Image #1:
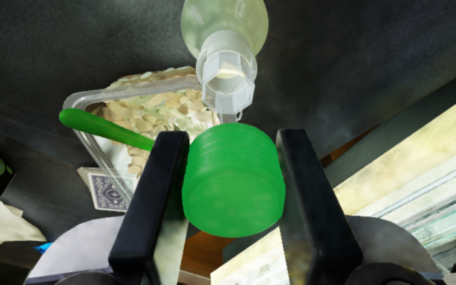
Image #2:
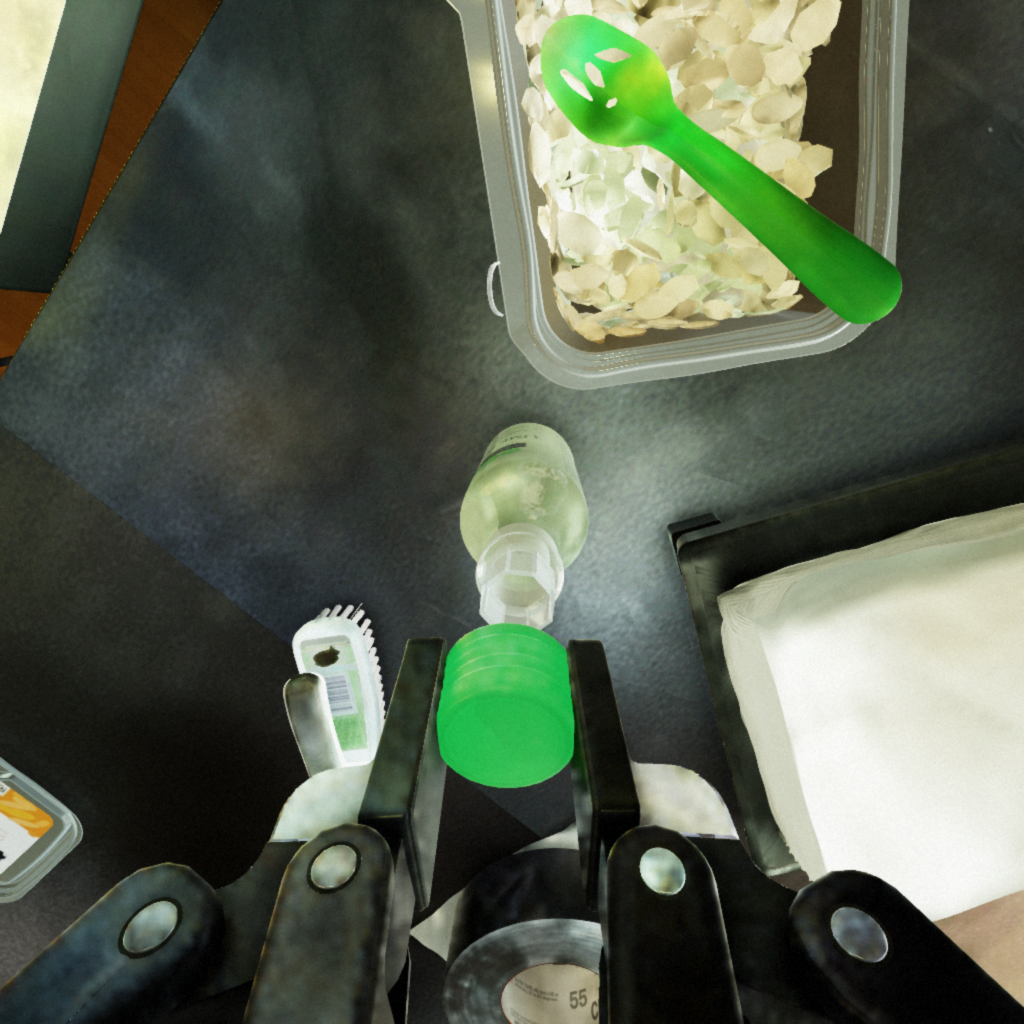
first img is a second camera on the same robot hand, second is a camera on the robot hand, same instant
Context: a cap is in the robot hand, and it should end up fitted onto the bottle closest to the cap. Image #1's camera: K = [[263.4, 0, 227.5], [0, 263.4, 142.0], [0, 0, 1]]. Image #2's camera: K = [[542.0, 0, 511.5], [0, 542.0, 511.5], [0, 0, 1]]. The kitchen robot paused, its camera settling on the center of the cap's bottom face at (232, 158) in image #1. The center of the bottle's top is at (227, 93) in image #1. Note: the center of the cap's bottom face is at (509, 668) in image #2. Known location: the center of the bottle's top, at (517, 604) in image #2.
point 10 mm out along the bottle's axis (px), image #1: (228, 109)
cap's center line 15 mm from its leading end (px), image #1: (233, 197)
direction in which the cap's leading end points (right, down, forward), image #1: [-0.01, -0.57, 0.82]
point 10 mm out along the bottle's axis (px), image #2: (515, 623)
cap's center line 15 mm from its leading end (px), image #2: (505, 729)
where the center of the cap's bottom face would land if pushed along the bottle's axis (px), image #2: (515, 598)
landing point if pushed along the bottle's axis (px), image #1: (228, 97)

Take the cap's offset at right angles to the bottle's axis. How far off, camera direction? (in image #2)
1.6 mm too close to the camera.

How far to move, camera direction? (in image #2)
1.6 mm away from the camera.

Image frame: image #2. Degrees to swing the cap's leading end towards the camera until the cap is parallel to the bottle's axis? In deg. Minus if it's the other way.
-9
